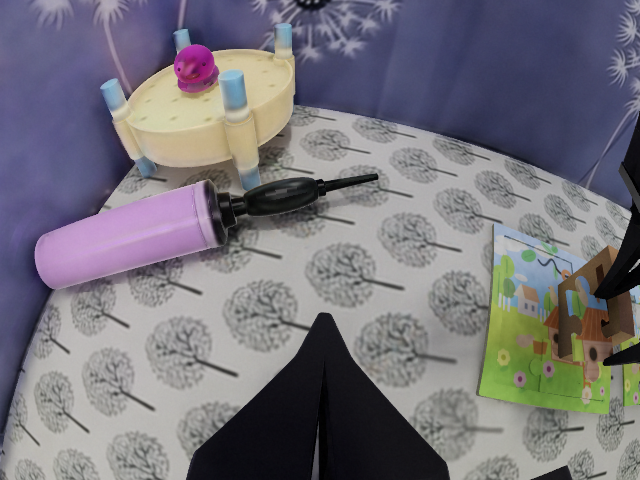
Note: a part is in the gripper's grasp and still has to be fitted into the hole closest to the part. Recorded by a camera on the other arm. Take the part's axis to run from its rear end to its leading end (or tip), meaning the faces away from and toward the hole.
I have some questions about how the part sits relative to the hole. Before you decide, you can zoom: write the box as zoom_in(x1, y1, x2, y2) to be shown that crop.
zoom_in(380, 200, 640, 460)
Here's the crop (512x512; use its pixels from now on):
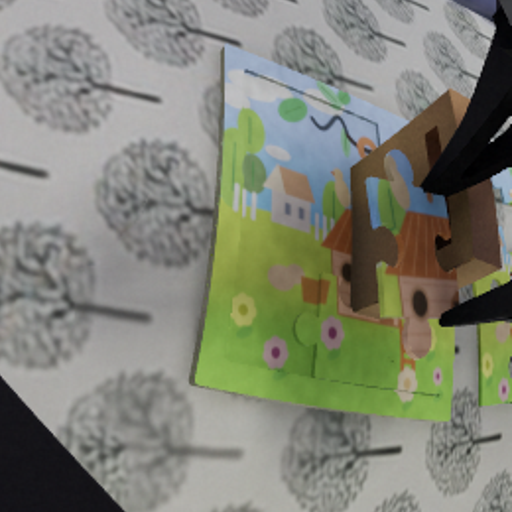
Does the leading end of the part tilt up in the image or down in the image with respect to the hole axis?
up
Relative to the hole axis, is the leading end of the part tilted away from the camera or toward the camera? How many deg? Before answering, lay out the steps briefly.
If it were straight, the part would be seen about 41° from end-on
It's seen about 35° from end-on
Its rear end leans 41 - 35 = 6° toward the camera, so its leading end points away from the camera
Answer: away, 6 degrees
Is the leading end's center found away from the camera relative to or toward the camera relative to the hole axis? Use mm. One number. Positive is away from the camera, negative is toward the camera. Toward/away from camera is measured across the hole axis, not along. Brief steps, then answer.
Leading end at (452, 254), hole at (438, 185)
Gap along the axis ≈ 6.3 mm
Pushed straight in, it lands at (462, 258)
Its miss has a component of 47.1 px toward the camera
Scale that way ≈ 1.86 px/mm
Offset = 47.1 / 1.86 = 25.3 mm
Answer: -25.3
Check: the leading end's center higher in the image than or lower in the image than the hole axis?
lower
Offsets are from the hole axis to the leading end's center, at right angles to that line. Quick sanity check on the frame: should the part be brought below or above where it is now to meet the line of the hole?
Above
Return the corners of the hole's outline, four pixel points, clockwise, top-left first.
(424, 134), (437, 124), (451, 242), (436, 251)
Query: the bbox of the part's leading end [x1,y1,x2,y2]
[440, 193, 461, 319]
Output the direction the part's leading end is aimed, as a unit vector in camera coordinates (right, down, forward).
[0.97, 0.23, -0.07]
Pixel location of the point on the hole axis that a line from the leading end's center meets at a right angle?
(428, 181)
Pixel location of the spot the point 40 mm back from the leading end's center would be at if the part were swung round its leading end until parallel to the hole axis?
(376, 226)
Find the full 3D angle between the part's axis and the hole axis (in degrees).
8 degrees
